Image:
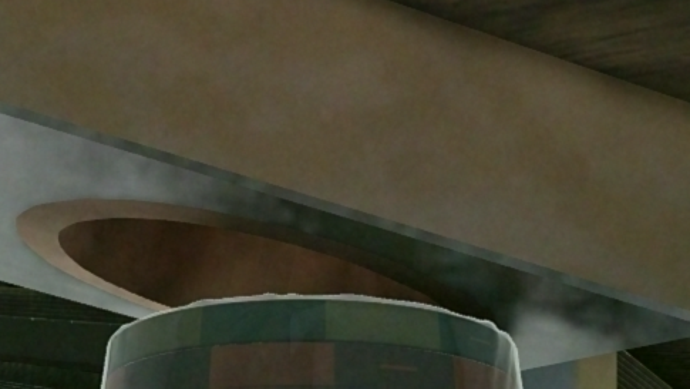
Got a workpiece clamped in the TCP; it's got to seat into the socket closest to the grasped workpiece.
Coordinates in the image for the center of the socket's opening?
(255, 293)

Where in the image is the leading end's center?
(312, 347)

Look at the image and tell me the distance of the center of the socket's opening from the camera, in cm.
9.9 cm

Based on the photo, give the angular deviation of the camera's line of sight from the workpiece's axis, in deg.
77

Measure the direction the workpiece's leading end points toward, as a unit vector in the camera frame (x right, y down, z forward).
[0.01, -0.80, 0.59]

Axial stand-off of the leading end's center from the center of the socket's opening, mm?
5 mm

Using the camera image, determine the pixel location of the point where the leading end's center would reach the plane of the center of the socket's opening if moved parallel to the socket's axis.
(320, 301)

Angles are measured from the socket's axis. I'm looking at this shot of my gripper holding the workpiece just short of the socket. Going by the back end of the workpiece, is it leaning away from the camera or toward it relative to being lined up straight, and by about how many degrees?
Toward the camera, 4°

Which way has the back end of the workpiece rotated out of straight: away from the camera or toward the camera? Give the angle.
Toward the camera, 4°

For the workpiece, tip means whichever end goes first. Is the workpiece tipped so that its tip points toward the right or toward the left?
Its tip points toward the left.

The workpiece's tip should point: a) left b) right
b

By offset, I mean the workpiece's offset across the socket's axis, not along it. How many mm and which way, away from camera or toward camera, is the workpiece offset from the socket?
3 mm toward the camera.

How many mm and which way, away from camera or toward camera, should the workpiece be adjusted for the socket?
3 mm away from the camera.

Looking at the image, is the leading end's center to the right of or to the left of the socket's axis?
Right

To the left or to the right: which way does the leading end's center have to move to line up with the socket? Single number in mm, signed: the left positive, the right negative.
7

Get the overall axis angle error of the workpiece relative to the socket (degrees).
11
